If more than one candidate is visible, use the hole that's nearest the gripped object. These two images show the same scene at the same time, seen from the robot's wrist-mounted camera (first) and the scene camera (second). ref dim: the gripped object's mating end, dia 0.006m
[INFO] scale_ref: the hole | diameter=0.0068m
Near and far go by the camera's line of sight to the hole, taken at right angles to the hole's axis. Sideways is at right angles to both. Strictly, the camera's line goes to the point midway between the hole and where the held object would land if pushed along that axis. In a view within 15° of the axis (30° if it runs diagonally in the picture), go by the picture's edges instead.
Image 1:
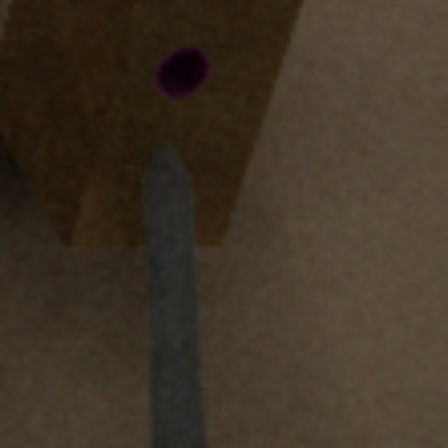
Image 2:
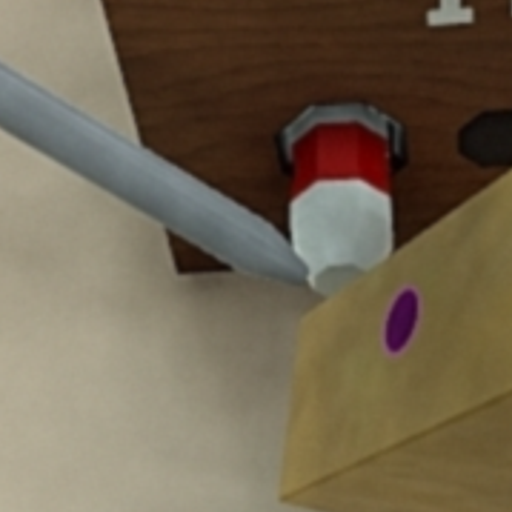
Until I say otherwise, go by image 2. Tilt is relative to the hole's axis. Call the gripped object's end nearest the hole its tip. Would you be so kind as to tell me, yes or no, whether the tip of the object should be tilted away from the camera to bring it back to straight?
Yes

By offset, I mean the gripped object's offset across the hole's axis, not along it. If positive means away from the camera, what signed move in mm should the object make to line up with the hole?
-7.2 mm

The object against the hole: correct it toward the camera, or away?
toward the camera

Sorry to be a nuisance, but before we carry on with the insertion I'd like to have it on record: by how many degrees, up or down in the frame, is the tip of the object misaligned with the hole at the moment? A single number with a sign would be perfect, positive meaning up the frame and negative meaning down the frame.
-14°

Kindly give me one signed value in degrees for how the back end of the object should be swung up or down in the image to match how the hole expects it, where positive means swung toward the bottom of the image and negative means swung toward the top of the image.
+14°

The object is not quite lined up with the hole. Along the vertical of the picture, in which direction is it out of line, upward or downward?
Upward

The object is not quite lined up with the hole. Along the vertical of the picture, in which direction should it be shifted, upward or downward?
Downward

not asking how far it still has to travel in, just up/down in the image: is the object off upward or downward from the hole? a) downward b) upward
b
